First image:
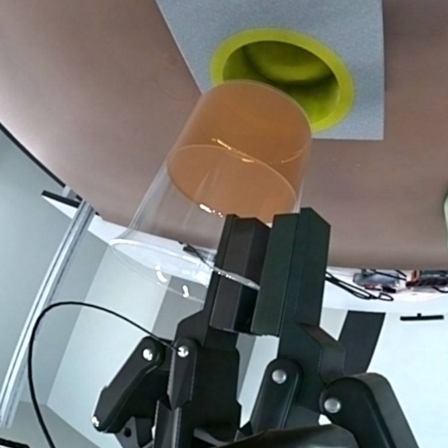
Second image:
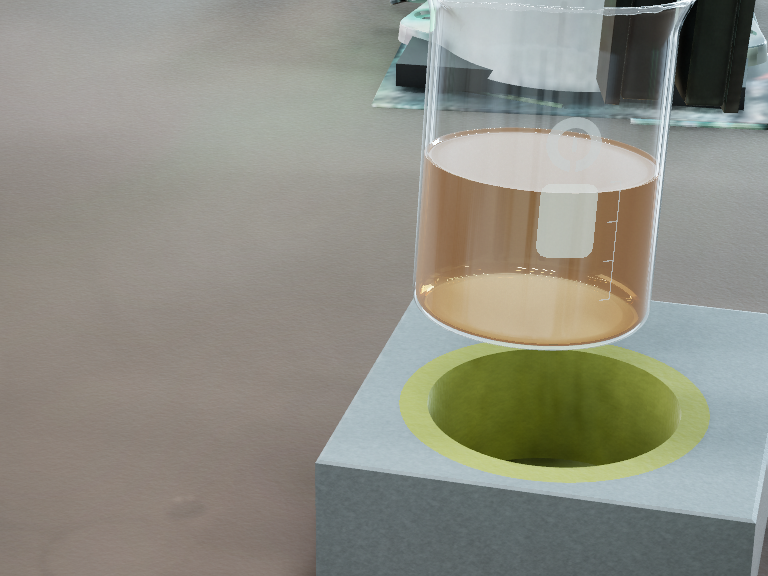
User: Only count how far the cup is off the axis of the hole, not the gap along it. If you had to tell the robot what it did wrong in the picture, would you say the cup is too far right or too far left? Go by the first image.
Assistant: I'd say it's too far left.
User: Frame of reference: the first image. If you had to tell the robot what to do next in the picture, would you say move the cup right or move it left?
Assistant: I'd say move it right.
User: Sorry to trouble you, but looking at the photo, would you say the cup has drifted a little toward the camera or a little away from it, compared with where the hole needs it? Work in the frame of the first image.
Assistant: away
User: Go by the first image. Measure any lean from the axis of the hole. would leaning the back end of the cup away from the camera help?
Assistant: yes
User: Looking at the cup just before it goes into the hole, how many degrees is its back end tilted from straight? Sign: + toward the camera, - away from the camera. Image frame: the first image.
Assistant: +5.5°
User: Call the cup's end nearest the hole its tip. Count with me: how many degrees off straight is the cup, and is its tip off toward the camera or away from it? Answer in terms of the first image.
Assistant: 5.5 degrees, away from the camera.
